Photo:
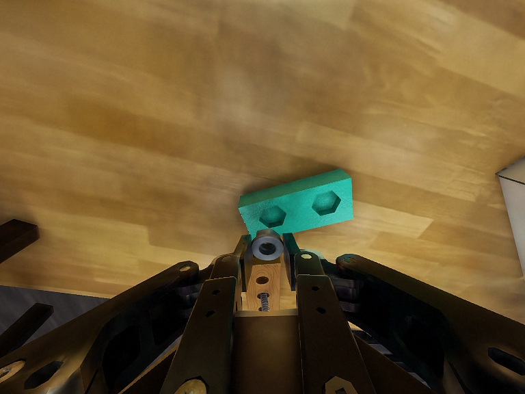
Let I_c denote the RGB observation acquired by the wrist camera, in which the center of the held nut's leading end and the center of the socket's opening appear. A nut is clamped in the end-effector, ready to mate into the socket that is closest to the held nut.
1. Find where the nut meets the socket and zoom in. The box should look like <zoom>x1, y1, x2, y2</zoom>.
<zoom>210, 180, 310, 280</zoom>
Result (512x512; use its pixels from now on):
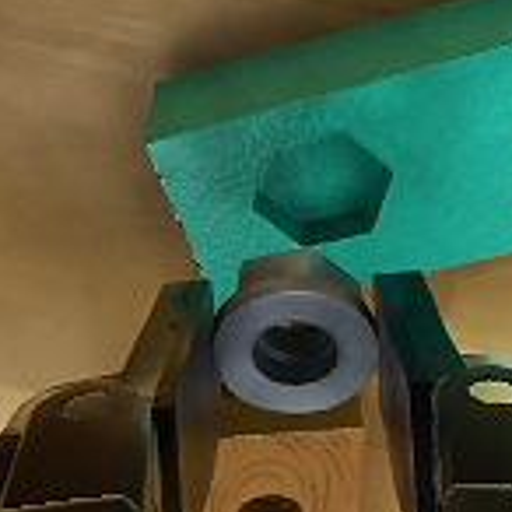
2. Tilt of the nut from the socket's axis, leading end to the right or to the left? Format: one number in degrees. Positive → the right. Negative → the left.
1.1
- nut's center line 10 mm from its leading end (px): (294, 345)
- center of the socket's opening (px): (321, 190)
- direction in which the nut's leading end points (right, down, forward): [0.00, -0.48, 0.88]
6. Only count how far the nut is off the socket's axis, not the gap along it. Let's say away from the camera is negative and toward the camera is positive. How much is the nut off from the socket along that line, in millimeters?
-6.6 mm
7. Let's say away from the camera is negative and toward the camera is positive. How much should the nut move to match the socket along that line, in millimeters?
+6.6 mm
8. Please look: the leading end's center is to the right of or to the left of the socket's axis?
left
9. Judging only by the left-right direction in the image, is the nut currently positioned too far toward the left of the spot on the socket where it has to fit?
Yes
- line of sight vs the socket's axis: 36.3 degrees
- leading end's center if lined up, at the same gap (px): (329, 260)
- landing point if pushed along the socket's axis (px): (289, 224)
